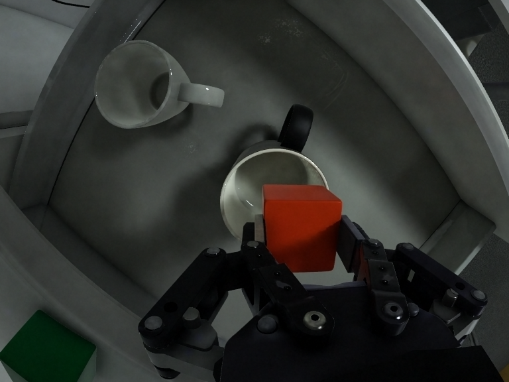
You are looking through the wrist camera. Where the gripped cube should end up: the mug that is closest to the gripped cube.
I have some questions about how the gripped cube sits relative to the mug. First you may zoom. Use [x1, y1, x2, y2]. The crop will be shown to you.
[200, 90, 450, 340]
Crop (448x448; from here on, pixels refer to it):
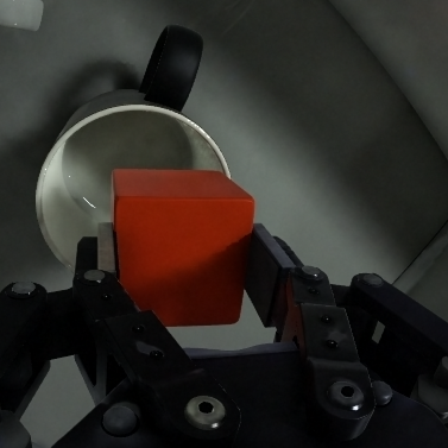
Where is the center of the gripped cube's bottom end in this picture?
(164,223)
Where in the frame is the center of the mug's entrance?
(135,205)
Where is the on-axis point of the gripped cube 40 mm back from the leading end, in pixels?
(179,256)
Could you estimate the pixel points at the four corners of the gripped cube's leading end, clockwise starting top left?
(111,168), (220,170), (211,273), (108,273)
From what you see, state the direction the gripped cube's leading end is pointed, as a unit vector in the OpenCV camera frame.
[0.00, -0.22, 0.98]
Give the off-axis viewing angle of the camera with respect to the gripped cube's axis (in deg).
20°
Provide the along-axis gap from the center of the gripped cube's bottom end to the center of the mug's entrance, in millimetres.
3 mm
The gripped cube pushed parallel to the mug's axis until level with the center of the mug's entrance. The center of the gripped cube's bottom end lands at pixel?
(163,220)
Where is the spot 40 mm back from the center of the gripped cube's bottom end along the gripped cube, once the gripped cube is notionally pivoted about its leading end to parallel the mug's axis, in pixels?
(177,263)
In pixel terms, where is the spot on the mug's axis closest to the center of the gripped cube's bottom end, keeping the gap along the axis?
(135,207)
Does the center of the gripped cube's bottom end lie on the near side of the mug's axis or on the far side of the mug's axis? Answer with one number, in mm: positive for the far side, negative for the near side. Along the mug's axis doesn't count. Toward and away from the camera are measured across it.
11
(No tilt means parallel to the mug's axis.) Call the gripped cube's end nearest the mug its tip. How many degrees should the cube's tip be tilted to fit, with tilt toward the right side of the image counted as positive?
2°
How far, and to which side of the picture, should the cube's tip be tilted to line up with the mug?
2° to the right
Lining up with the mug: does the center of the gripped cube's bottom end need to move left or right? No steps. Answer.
left
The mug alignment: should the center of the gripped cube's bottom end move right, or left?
left
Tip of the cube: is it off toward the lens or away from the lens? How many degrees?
Away from the lens, 4°
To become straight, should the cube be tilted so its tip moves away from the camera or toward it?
It should be tilted so its tip moves toward the camera.
